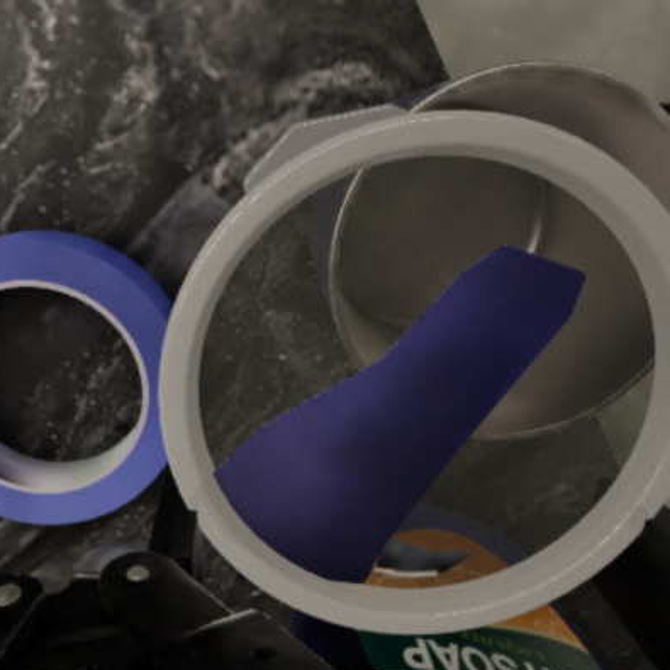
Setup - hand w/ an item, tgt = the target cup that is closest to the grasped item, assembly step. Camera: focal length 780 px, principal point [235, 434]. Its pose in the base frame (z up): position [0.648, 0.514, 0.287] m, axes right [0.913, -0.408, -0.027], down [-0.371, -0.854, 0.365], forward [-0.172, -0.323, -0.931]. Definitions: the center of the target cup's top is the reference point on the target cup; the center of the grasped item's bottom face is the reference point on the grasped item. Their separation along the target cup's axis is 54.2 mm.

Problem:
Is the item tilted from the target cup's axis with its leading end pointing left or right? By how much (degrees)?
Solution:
0°

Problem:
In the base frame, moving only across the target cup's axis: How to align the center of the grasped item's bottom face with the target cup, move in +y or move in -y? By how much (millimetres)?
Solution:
0 mm

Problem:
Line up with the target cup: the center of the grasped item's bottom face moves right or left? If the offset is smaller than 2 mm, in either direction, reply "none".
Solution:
right

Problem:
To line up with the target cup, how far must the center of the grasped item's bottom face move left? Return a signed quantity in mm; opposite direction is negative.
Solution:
-33

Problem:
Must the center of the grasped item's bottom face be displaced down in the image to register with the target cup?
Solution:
no

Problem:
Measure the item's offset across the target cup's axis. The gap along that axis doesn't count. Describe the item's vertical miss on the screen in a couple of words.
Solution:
Too far down

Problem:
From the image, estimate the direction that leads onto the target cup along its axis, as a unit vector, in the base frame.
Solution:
[0.00, 0.00, -1.00]

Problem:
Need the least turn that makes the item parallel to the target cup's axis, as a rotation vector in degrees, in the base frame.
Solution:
[0, 0, 0]

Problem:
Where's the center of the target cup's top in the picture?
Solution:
[516, 267]

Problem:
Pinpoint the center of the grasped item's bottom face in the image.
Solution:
[411, 401]

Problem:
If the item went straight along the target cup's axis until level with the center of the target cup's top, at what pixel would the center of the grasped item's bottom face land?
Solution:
[370, 328]
